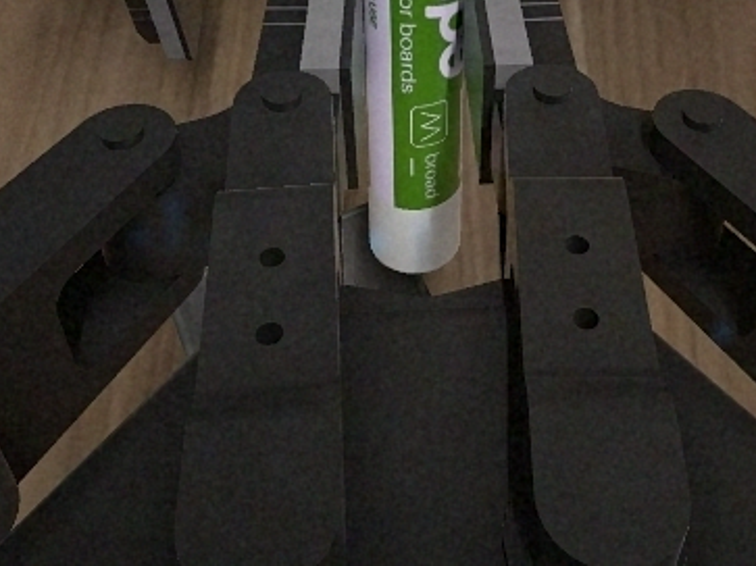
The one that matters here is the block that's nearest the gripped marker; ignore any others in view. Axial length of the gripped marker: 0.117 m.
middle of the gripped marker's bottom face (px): (415, 239)
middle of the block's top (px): (317, 338)
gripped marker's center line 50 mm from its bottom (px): (413, 43)
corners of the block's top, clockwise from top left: (160, 285), (381, 194), (482, 393), (238, 514)
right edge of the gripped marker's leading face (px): (459, 233)
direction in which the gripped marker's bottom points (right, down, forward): [-0.04, 0.78, 0.63]
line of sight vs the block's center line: 22°
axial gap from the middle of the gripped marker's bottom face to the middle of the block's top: 28.9 mm
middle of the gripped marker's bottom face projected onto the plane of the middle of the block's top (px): (417, 298)
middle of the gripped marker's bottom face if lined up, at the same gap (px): (303, 281)
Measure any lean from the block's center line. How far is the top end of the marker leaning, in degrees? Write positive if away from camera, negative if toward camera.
+14°
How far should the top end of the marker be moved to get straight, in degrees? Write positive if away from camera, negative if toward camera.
-14°
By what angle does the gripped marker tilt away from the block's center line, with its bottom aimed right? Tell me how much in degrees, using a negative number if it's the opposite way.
-2
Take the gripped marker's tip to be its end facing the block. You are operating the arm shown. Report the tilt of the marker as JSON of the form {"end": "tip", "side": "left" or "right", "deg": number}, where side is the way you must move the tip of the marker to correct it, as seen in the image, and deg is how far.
{"end": "tip", "side": "right", "deg": 2}
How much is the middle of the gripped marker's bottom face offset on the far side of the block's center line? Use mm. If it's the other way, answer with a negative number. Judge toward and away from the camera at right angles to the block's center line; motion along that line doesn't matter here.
5.4
